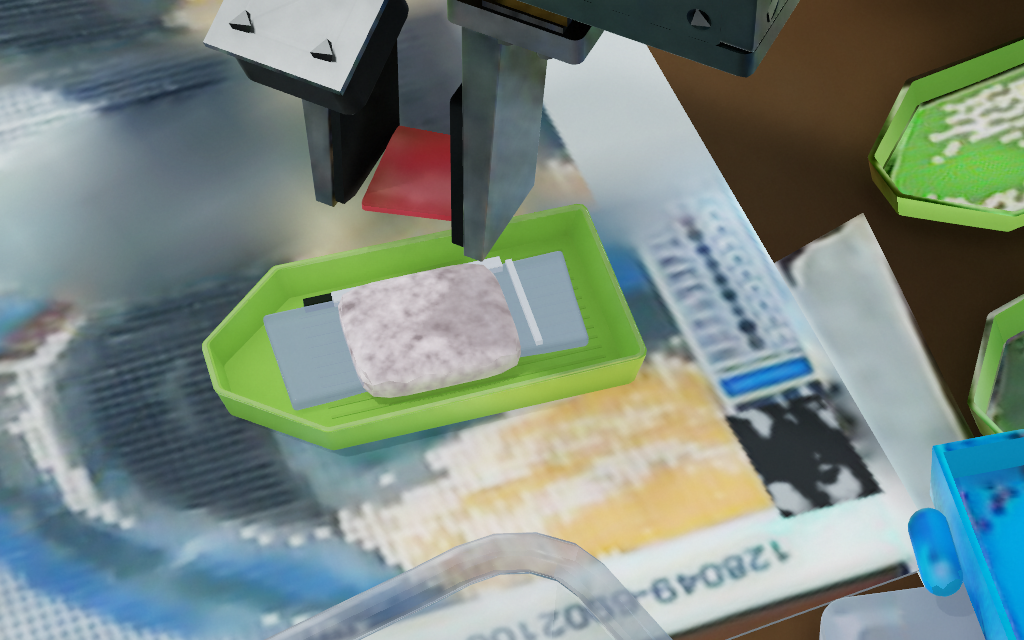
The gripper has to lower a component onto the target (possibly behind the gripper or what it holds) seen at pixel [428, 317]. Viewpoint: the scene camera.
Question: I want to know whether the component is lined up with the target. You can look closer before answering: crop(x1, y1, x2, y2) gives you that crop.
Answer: crop(220, 0, 650, 430)
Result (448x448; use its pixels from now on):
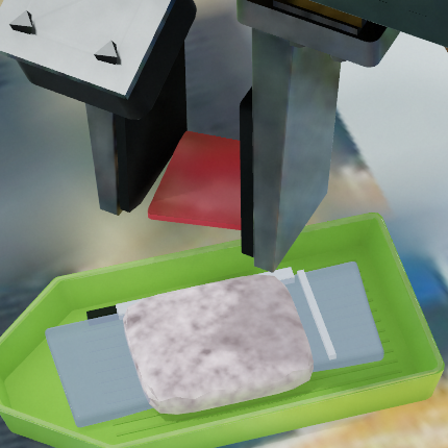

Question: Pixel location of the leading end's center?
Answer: (220,188)

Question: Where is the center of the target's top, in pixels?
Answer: (217,330)

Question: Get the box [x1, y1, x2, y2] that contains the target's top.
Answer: [124, 266, 311, 396]

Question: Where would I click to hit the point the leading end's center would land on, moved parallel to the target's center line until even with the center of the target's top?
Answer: (229,360)

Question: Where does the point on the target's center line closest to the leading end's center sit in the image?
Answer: (207,158)

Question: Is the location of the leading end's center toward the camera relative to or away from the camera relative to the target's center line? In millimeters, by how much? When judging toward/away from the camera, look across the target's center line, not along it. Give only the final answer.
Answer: Toward, 8 mm

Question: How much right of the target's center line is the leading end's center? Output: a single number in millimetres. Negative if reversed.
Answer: 2

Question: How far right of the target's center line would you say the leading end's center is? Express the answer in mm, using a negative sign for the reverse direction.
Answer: 2

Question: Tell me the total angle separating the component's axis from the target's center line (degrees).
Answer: 1°
